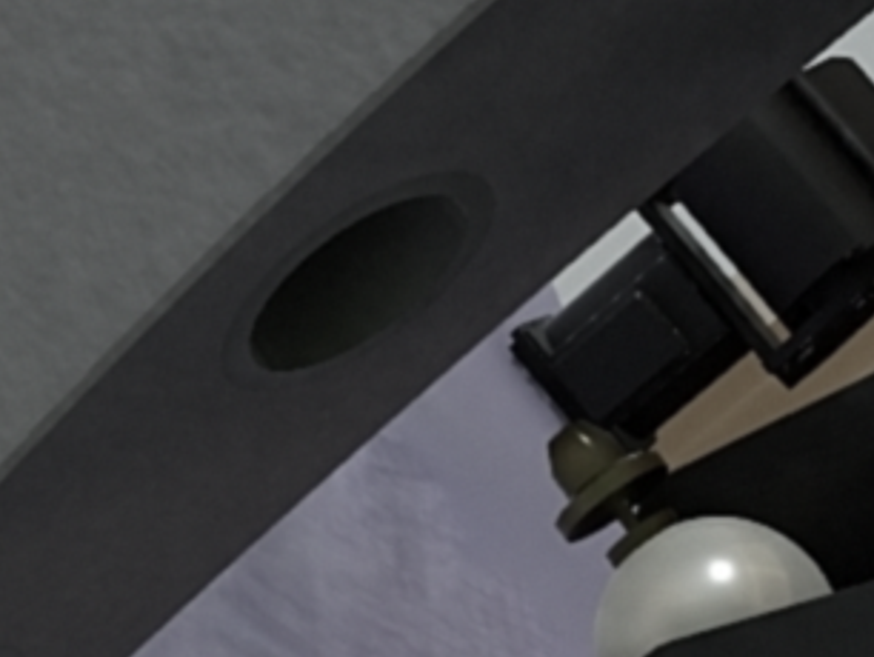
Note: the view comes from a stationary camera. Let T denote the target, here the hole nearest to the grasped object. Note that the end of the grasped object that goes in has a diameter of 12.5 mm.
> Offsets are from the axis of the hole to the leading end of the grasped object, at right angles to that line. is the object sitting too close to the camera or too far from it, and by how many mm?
too close to the camera, 2.3 mm
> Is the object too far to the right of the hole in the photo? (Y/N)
Y
